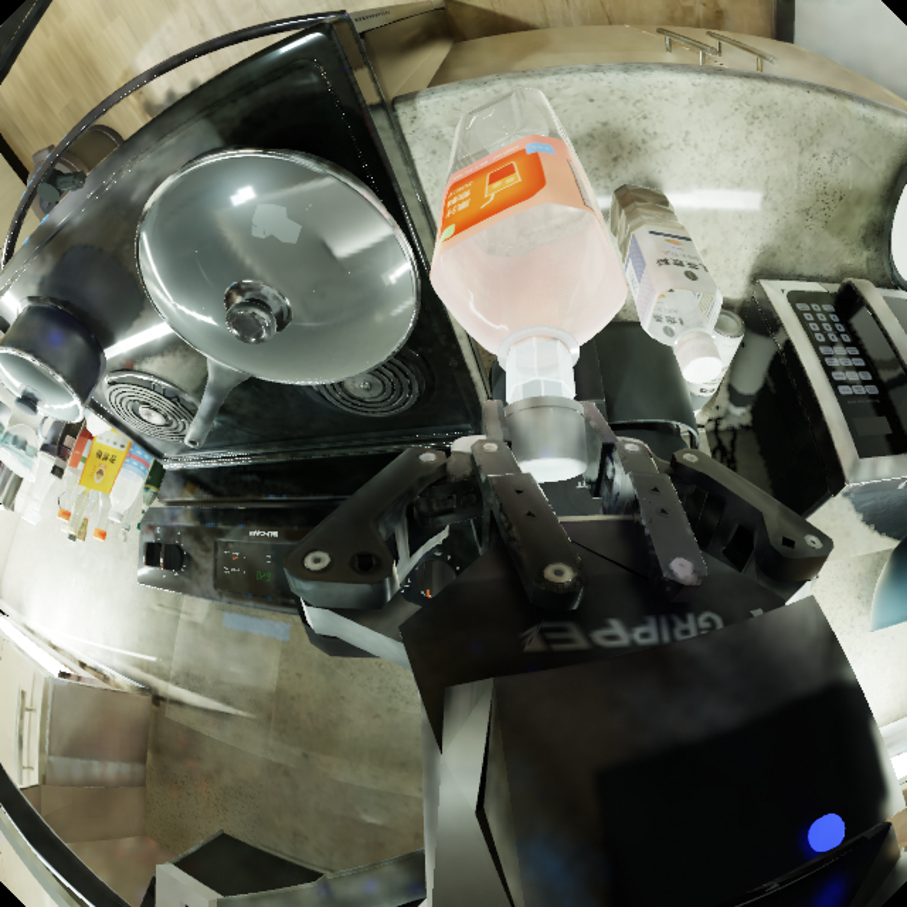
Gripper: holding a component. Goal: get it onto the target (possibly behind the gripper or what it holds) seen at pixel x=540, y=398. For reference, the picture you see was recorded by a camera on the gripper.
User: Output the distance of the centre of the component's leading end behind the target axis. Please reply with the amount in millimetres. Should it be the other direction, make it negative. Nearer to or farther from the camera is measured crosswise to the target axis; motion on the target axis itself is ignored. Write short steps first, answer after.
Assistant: Leading end at (541, 412), target at (540, 398)
Gap along the axis ≈ 4.8 mm
Pushed straight on, it lands at (541, 402)
Its miss has a component of 4.3 px away from the viewer
Scale that way ≈ 1.53 px/mm
Offset = 4.3 / 1.53 = 2.8 mm
Final answer: 2.8

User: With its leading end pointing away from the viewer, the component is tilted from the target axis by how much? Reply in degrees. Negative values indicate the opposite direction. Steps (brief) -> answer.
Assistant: Leading end at (541, 412)
20 mm back along its center line: (545, 463)
If it were straight, that would be at (543, 459)
The difference has a component of 4.3 px away from the viewer
At about 1.3 px/mm, that's 4.3 / 1.3 = 3.3 mm
Its back end leans asin(3.3 / 20) = 9° that way, so its leading end points toward the viewer
Final answer: -9

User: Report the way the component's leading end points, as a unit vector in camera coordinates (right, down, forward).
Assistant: [0.00, -0.94, 0.34]

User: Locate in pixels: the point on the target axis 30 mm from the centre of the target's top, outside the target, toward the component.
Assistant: (543, 469)

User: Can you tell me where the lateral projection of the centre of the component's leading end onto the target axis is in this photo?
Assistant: (540, 408)

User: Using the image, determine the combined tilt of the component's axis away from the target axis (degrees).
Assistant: 10°
